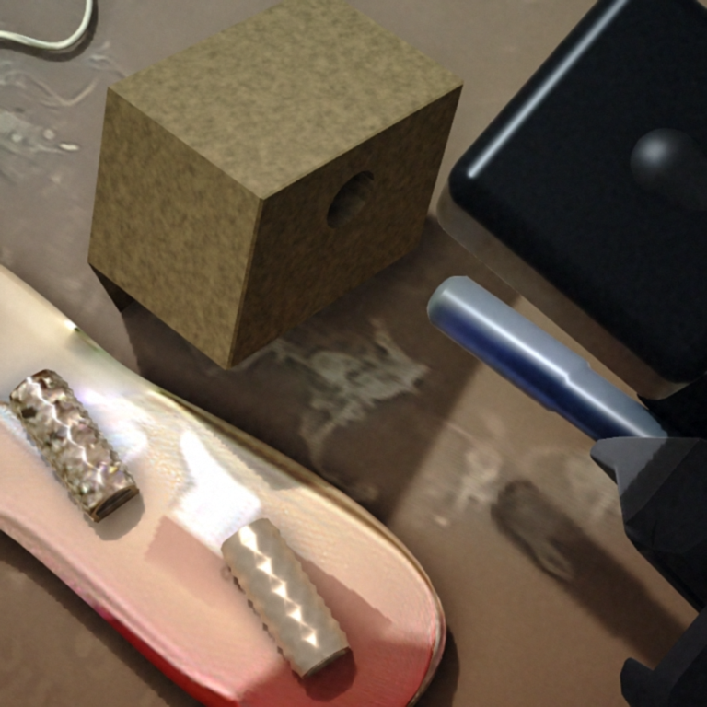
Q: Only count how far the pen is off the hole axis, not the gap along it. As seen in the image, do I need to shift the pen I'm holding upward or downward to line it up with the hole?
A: upward

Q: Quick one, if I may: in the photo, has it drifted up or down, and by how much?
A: Down, 5.1 mm

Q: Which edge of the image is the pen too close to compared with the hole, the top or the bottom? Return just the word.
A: bottom

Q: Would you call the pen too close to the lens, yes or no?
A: No

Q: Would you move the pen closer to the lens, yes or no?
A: Yes
